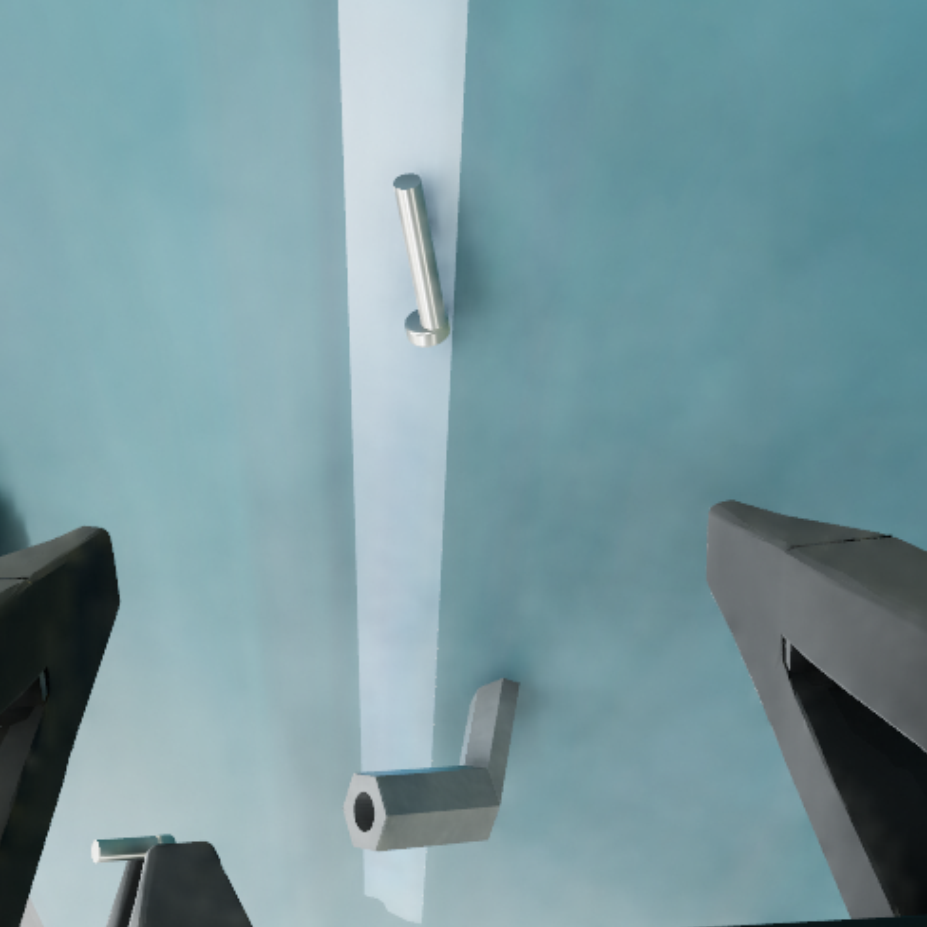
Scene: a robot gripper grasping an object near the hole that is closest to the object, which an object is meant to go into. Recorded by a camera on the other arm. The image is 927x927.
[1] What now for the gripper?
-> Move the object 4.3 mm up in the image and 8.9 mm toward the camera. Then guide it straight in.

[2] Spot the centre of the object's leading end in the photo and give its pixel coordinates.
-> [171, 853]

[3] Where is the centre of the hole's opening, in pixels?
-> [364, 811]

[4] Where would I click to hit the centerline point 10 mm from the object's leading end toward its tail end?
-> [118, 857]

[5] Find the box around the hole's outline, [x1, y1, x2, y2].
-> [353, 791, 374, 832]

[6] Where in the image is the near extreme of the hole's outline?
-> [374, 810]

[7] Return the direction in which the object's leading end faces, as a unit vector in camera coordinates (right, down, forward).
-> [0.83, 0.07, 0.55]

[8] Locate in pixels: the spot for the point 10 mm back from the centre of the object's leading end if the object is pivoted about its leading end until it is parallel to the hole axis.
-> [119, 858]

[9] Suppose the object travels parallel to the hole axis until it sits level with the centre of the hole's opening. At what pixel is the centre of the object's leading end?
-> [342, 836]
